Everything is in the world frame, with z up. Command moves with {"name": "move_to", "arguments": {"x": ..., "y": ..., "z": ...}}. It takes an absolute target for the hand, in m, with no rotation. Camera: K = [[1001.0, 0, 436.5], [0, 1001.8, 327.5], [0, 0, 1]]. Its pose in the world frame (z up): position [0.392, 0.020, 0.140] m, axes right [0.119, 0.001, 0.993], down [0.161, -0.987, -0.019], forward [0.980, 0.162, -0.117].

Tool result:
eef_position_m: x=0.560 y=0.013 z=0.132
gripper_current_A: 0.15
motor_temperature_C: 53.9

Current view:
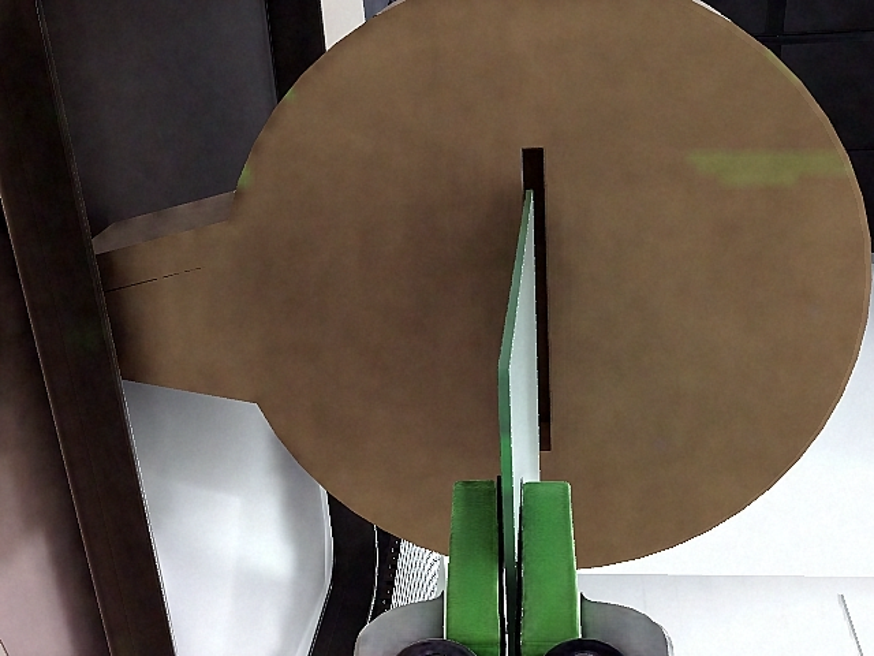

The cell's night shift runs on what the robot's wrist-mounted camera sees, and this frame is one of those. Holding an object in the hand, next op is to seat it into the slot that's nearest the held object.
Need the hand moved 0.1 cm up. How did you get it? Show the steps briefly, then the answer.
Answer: Now at x=0.560 y=0.013 z=0.132
Move by x=0.000 y=0.000 z=0.001
x: 0.560 + 0.000 = 0.560
y: 0.013 + 0.000 = 0.013
z: 0.132 + 0.001 = 0.133
=> {"name": "move_to", "arguments": {"x": 0.560, "y": 0.013, "z": 0.133}}
